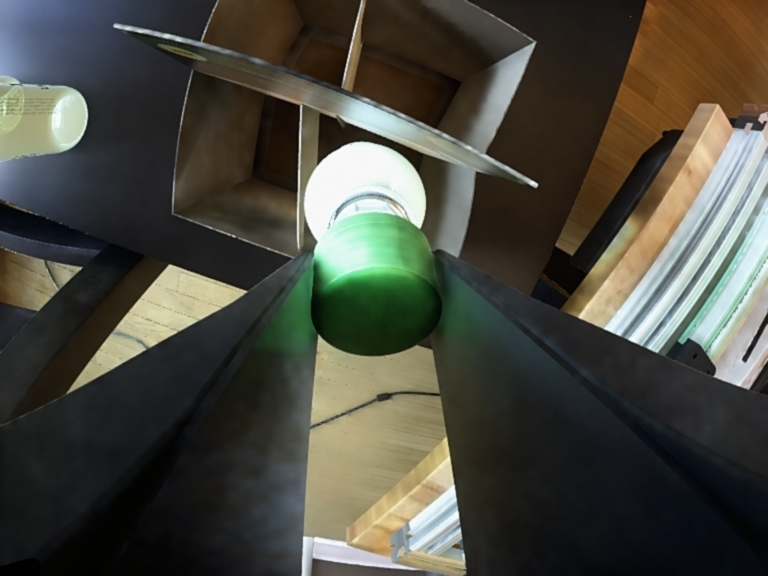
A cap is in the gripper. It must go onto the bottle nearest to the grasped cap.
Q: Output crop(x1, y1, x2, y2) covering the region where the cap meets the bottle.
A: crop(260, 140, 460, 340)
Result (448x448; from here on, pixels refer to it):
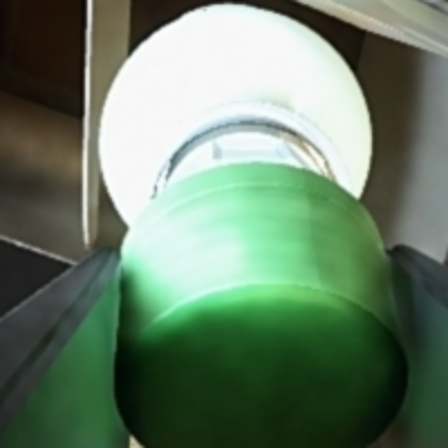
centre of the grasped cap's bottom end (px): x=252, y=273
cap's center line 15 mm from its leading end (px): x=262, y=386
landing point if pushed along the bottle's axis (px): x=250, y=258
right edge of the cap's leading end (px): x=383, y=257
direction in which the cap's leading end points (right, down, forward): [-0.08, -0.68, 0.73]
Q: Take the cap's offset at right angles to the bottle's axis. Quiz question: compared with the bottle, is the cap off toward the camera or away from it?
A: Away from it
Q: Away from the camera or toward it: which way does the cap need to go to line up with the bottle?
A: toward
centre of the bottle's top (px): x=252, y=251
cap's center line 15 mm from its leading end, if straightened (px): x=259, y=329
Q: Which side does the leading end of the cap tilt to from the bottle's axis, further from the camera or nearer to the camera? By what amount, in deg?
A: nearer, 22 degrees
